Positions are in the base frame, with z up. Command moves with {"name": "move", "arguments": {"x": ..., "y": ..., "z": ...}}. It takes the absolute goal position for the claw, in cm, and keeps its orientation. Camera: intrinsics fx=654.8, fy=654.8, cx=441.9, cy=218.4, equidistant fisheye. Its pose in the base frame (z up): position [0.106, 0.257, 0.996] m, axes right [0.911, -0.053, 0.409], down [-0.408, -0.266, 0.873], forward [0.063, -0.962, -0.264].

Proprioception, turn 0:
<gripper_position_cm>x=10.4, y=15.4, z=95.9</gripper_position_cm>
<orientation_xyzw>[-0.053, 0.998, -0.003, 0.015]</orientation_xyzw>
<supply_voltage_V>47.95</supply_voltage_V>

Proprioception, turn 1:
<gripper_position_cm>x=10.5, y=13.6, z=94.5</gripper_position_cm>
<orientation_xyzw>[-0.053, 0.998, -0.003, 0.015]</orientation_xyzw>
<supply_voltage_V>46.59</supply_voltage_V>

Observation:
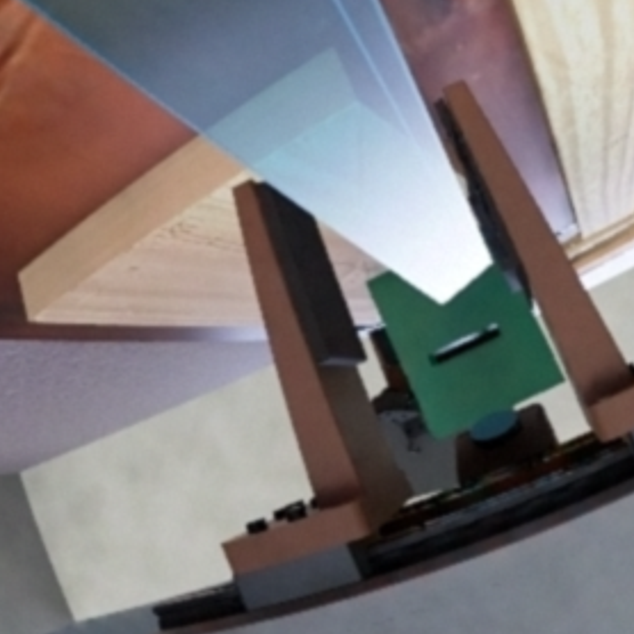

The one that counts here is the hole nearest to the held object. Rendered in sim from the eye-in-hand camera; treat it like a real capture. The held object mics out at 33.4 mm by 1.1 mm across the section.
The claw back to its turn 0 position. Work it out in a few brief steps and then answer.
Now at x=10.5, y=13.6, z=94.5
Move by x=-0.1, y=1.8, z=1.4
x: 10.5 - 0.1 = 10.4
y: 13.6 + 1.8 = 15.4
z: 94.5 + 1.4 = 95.9
So: {"name": "move", "arguments": {"x": 10.4, "y": 15.4, "z": 95.9}}
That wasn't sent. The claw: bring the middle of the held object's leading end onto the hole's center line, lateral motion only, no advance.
{"name": "move", "arguments": {"x": 9.0, "y": 13.4, "z": 97.3}}
